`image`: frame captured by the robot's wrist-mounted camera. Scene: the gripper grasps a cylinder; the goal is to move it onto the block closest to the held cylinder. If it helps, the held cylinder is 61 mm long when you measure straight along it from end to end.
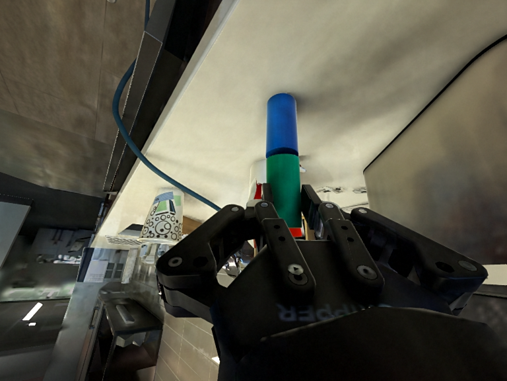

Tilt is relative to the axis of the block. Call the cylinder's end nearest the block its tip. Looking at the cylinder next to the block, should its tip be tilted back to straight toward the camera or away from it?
Its tip should be tilted back away from the camera.
